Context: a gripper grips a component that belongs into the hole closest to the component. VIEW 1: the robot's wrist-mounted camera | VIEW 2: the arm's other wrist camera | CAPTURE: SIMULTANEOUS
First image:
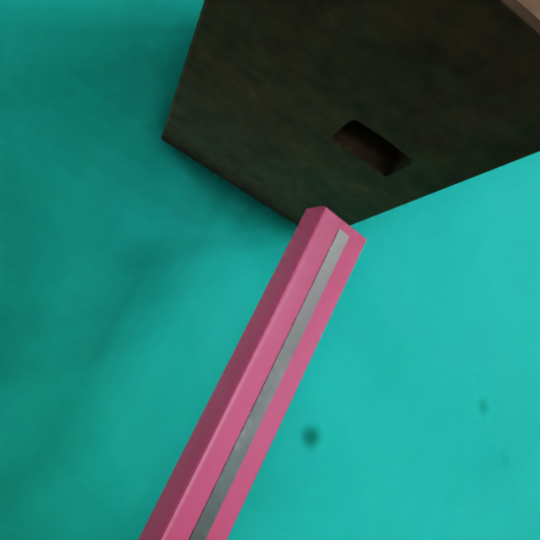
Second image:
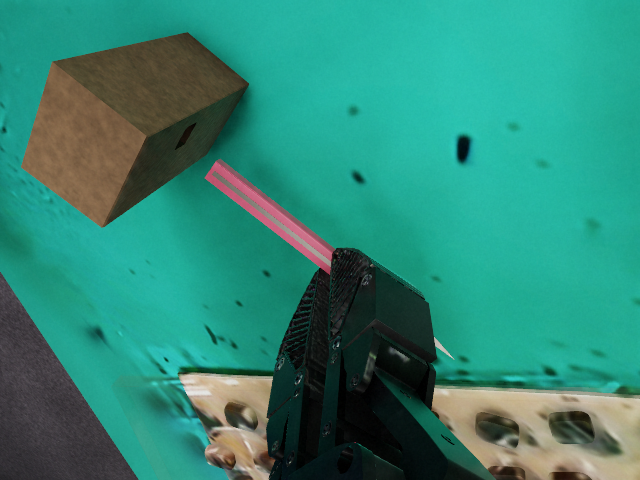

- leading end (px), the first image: [337, 223]
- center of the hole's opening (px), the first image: [371, 149]
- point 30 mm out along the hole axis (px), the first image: [304, 284]
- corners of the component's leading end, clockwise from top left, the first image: [306, 208], [326, 205], [369, 238], [347, 240]
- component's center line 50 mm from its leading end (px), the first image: [199, 508]
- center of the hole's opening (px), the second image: [185, 136]
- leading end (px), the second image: [211, 168]
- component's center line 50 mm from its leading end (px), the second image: [296, 234]
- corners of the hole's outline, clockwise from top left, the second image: [186, 128], [197, 121], [184, 144], [173, 151]
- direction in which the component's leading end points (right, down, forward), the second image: [-0.78, -0.61, -0.12]
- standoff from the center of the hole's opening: 19.1 mm
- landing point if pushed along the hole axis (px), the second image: [178, 141]
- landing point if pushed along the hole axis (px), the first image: [380, 135]

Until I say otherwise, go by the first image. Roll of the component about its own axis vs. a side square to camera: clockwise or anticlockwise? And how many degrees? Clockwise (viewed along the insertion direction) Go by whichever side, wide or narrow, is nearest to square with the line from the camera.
clockwise, 31.1°

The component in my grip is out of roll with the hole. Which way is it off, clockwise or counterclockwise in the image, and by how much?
Clockwise, by 12.2°.

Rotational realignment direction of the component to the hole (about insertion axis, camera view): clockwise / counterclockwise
counterclockwise

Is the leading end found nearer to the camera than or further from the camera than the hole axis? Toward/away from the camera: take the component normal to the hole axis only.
nearer
